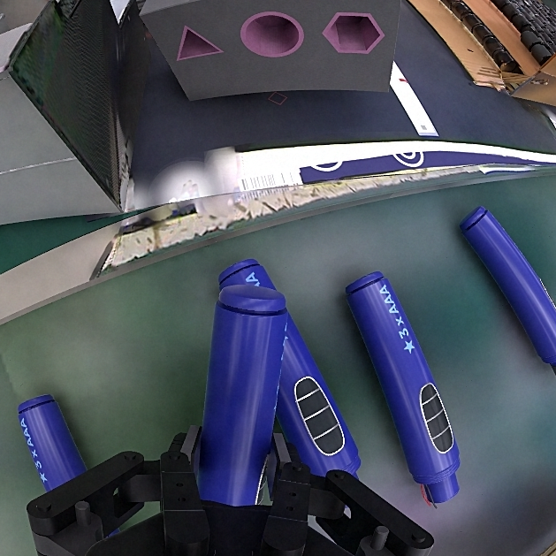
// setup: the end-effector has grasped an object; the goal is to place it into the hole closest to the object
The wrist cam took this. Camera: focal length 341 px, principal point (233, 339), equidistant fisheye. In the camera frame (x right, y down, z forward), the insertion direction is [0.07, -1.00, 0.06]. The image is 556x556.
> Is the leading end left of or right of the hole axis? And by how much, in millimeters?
3.2 mm left
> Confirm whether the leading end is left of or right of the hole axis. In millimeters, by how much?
3.2 mm left
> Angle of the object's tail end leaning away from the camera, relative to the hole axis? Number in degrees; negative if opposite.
+23
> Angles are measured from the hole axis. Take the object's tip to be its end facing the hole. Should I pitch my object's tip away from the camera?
Yes.
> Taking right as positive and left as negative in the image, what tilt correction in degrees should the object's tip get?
-3°
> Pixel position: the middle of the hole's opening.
(272, 35)
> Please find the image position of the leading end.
(253, 290)
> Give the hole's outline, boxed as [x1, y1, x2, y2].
[245, 15, 298, 53]
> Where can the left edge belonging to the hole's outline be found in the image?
(245, 34)
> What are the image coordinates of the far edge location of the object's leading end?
(254, 284)
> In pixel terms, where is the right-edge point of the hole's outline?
(299, 37)
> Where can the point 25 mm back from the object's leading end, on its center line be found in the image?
(247, 343)
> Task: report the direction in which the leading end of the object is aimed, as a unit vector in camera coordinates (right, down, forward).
[0.09, -0.94, -0.34]
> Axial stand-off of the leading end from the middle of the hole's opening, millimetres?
176.7 mm
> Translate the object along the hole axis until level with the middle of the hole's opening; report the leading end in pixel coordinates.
(267, 35)
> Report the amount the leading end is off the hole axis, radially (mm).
3.2
